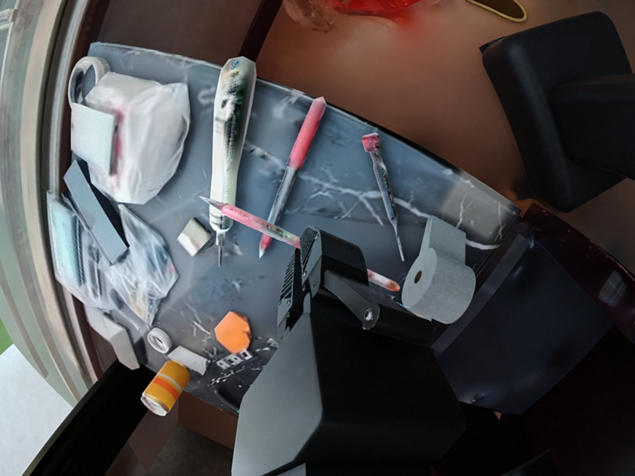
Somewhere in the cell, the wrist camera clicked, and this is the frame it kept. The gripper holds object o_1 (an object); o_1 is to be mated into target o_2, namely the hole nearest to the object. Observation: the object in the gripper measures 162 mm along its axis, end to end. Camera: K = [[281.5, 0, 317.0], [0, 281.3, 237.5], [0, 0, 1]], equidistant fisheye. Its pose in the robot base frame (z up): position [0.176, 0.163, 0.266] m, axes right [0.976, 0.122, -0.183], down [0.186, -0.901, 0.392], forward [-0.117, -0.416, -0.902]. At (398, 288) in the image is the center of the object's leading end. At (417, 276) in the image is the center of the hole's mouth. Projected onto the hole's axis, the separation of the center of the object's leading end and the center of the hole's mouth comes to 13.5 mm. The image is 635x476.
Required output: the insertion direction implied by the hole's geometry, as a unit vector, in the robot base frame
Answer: [0.96, -0.27, 0.00]
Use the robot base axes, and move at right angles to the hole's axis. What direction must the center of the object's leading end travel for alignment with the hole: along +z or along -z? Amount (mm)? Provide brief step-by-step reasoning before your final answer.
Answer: Move toward the bottom of the picture ≈ -14.9 mm, along [-0.24, -0.87, 0.44]
Move to the far side ≈ 6.7 mm, along [-0.12, -0.42, -0.90]
z: -14.9 × 0.44 + 6.7 × -0.9 = -12.6 mm
So: -z, 12.6 mm
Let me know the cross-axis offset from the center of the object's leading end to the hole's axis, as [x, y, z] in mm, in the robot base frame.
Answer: [2.8, 10.0, -12.5]
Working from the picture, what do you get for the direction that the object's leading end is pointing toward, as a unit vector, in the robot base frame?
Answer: [0.93, -0.34, -0.15]
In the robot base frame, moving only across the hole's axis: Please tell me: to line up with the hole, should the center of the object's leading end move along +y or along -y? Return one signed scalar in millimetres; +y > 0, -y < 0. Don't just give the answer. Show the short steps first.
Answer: Move toward the bottom of the picture ≈ -14.9 mm, along [-0.24, -0.87, 0.44]
Move to the far side ≈ 6.7 mm, along [-0.12, -0.42, -0.90]
y: -14.9 × -0.87 + 6.7 × -0.42 = 10.1 mm
So: +10.1
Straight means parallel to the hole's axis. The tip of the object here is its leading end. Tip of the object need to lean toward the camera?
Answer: Yes
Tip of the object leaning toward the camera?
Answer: No
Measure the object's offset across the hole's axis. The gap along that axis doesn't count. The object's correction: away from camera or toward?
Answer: Away from the camera.
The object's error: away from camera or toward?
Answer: Toward the camera.
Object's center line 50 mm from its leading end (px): (342, 263)
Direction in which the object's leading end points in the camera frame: [0.89, 0.42, 0.17]
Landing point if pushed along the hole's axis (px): (412, 295)
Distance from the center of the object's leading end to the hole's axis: 16.3 mm
